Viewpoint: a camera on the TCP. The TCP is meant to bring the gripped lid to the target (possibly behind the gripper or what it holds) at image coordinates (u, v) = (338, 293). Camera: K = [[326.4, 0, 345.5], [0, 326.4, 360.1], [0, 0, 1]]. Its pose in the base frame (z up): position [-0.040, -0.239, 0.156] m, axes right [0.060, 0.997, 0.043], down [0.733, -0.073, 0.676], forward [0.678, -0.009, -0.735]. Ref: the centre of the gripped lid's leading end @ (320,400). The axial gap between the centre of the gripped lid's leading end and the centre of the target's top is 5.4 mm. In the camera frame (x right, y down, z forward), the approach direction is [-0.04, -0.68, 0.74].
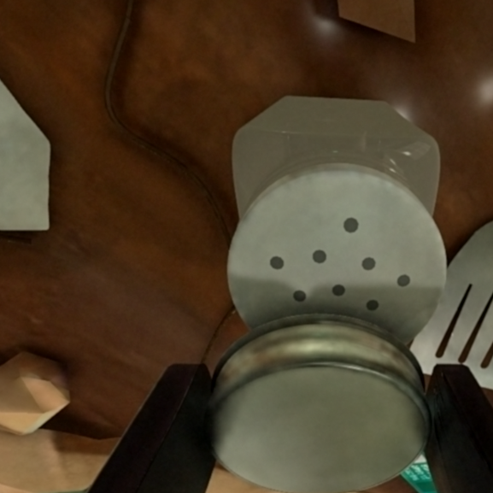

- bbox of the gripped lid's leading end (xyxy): [212, 312, 423, 457]
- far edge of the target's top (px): (337,370)
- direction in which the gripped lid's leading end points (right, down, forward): [-0.05, -0.66, 0.75]
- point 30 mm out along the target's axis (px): (345,432)
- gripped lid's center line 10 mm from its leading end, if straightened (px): (320,439)
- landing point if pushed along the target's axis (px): (321,382)
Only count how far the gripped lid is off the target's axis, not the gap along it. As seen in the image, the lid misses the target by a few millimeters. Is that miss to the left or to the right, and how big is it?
To the left, 4 mm
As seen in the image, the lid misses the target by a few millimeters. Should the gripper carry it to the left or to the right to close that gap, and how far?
To the right, 4 mm
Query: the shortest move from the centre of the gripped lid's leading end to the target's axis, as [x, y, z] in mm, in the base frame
[-22.7, 5.7, 0.0]
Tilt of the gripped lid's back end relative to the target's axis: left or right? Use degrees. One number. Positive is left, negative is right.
0
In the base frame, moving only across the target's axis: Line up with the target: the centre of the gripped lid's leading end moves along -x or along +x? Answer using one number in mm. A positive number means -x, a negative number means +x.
+23
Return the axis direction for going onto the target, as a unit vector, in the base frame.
[0.00, 0.00, -1.00]
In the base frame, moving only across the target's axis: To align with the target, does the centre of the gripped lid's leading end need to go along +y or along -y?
+y
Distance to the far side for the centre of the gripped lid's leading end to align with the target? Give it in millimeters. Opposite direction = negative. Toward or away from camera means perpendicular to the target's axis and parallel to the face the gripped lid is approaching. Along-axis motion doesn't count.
-23
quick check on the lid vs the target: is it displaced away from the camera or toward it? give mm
away from the camera, 23 mm
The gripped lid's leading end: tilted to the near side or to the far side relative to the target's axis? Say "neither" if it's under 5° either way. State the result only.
neither
